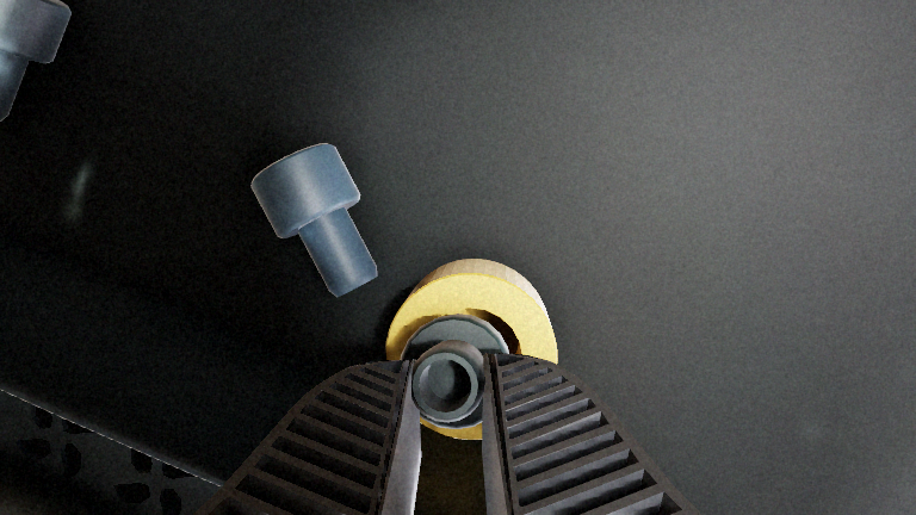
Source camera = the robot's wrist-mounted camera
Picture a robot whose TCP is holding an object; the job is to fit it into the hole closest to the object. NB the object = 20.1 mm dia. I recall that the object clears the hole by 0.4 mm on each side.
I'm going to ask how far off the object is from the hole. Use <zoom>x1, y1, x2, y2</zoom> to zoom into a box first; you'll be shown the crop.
<zoom>330, 230, 590, 490</zoom>
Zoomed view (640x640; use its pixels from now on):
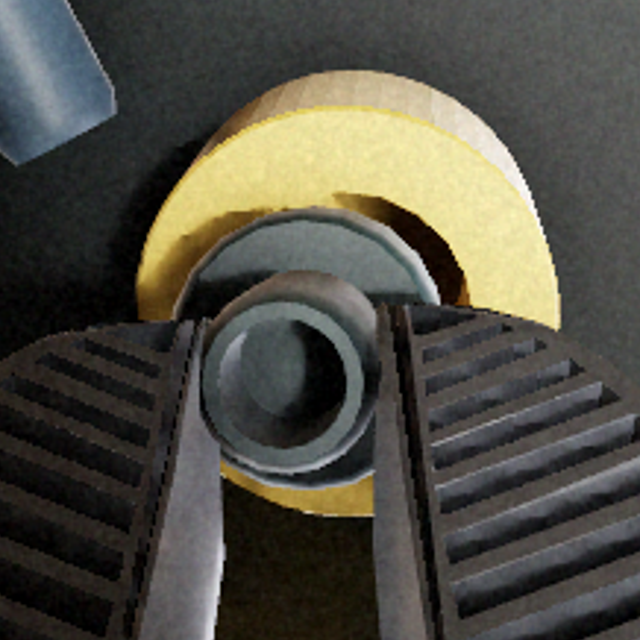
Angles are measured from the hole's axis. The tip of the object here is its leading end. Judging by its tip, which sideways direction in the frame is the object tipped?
Right
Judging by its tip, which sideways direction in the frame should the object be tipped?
Left
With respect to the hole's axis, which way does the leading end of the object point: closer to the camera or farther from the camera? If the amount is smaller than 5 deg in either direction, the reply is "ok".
Farther
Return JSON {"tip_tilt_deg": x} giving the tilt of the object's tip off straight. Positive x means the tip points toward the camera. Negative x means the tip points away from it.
{"tip_tilt_deg": -11.0}
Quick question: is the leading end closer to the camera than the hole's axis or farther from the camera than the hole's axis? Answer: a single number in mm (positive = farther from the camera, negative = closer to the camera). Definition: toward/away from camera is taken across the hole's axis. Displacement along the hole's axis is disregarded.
0.5
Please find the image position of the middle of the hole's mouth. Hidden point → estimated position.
[344, 316]
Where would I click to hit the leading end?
[318, 331]
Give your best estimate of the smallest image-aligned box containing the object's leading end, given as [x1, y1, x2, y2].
[194, 205, 444, 457]
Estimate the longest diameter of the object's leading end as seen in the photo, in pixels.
253 px
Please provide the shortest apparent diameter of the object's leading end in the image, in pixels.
246 px
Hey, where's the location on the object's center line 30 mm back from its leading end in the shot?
[284, 381]
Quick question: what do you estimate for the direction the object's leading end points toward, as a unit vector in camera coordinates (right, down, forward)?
[0.07, 0.06, 1.00]
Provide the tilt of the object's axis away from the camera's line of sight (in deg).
7.2 deg
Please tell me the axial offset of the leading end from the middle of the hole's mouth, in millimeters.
3.6 mm
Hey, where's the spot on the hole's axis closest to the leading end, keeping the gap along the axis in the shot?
[342, 329]
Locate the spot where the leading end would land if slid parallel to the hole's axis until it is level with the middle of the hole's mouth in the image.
[321, 318]
